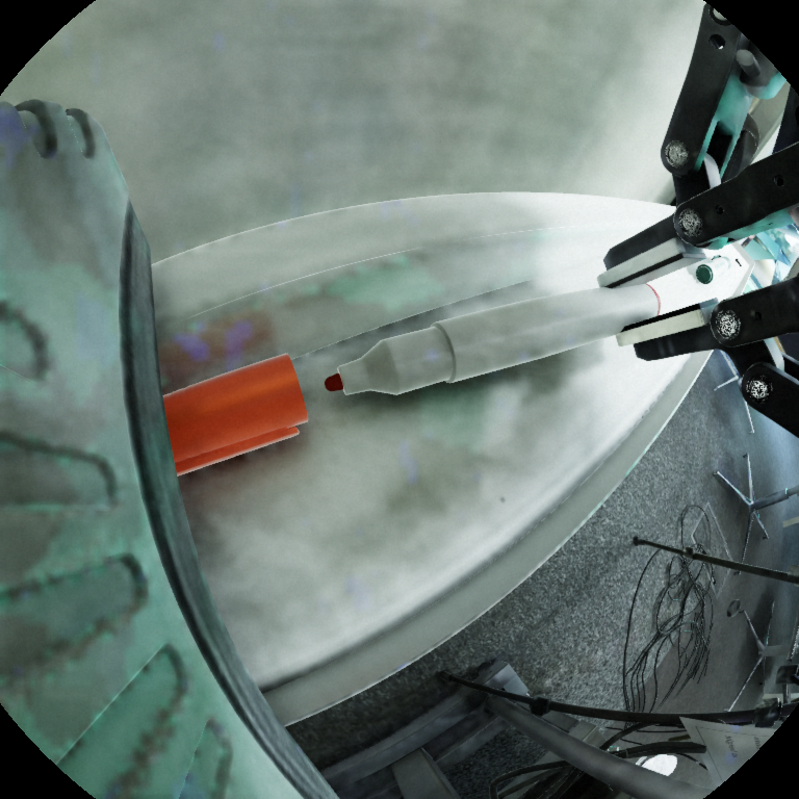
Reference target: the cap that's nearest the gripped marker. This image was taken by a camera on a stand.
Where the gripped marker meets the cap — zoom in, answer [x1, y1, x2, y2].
[260, 310, 430, 480]
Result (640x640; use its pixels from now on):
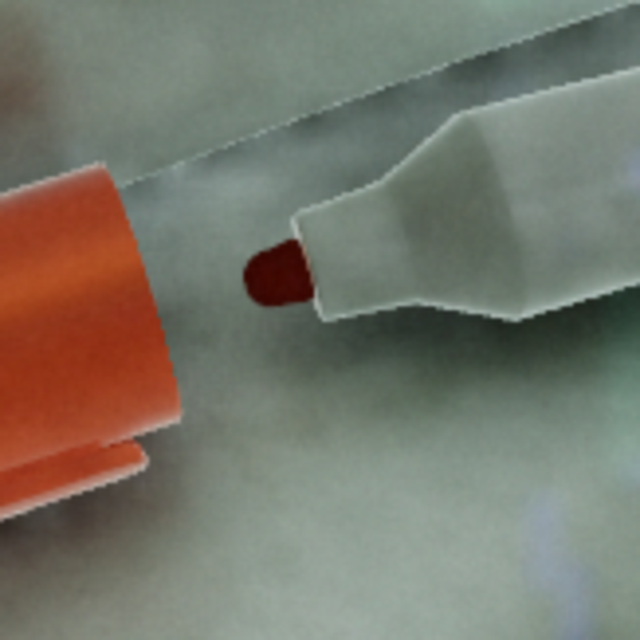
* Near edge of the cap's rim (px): (148, 287)
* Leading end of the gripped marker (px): (245, 286)
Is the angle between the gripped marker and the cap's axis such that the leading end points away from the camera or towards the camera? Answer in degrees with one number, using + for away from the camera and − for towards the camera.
+8
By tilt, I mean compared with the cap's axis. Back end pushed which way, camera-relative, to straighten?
Away from the camera.
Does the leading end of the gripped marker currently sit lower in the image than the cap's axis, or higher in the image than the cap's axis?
Lower
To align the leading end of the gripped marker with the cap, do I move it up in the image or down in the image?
Up
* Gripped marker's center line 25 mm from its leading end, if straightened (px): (594, 179)
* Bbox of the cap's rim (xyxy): [104, 179, 176, 405]
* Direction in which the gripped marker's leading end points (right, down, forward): [-0.93, 0.28, -0.22]
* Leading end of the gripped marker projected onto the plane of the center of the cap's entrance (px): (142, 318)
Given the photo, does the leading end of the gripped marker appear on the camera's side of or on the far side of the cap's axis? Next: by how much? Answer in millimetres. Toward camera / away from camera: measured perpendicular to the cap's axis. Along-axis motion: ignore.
Hard to tell from this view: somewhere between 0.0 mm and 12.0 mm to the far side. A closer look or another angle would help.
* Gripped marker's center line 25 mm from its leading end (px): (614, 181)
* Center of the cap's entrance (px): (138, 292)
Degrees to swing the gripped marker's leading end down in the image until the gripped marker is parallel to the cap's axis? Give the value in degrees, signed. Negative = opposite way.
+1
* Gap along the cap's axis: 6.8 mm
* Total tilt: 8°
